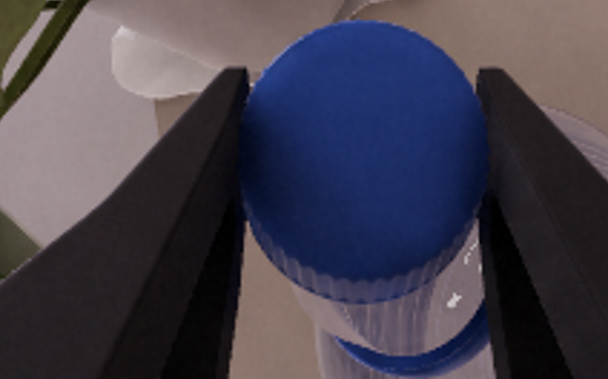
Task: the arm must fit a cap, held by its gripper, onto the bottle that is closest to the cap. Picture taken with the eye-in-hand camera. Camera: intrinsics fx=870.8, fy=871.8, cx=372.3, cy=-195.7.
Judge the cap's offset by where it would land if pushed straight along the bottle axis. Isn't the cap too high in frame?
Yes
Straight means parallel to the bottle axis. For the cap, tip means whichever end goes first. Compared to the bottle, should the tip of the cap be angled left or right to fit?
Right.
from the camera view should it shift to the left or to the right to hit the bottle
to the left
